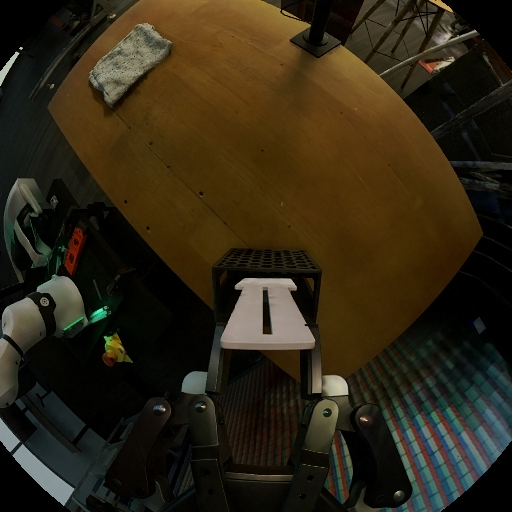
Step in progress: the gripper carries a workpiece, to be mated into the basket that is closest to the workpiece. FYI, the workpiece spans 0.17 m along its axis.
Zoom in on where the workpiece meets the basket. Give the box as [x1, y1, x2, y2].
[140, 210, 400, 470]
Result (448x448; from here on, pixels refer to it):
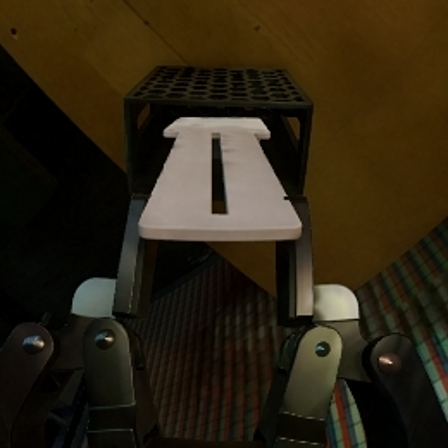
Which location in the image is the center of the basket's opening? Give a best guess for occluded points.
(216, 149)
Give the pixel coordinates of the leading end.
(219, 137)
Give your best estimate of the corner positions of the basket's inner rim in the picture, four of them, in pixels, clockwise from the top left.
(129, 102), (307, 108), (298, 190), (133, 184)
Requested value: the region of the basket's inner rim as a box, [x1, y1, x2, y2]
[129, 102, 307, 190]
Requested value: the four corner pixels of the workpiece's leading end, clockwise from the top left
(180, 116), (260, 118), (258, 158), (179, 157)
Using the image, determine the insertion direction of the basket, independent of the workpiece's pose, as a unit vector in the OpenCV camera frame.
[0.08, -0.21, 0.98]
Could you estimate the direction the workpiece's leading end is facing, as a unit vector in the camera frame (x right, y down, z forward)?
[0.03, -0.04, 1.00]
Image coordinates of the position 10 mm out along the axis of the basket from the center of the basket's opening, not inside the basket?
(216, 155)
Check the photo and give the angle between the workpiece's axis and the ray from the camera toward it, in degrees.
11°
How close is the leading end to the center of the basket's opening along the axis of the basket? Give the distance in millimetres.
Unclear from this far: about 0 to 25 mm. A closer look would settle it.
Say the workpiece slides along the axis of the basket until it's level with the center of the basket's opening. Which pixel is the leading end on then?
(220, 135)
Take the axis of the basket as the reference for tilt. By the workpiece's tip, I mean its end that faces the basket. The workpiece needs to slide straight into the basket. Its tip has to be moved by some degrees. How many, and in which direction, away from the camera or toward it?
10 degrees, toward the camera.
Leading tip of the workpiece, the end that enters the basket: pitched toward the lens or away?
Away
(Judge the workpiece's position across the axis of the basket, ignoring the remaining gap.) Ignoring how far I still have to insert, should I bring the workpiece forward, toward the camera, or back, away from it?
I should bring it back.
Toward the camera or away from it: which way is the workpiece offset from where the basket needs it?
Toward
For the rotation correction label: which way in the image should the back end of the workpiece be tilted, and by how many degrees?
Left, 2°
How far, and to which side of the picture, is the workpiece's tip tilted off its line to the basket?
2° to the left
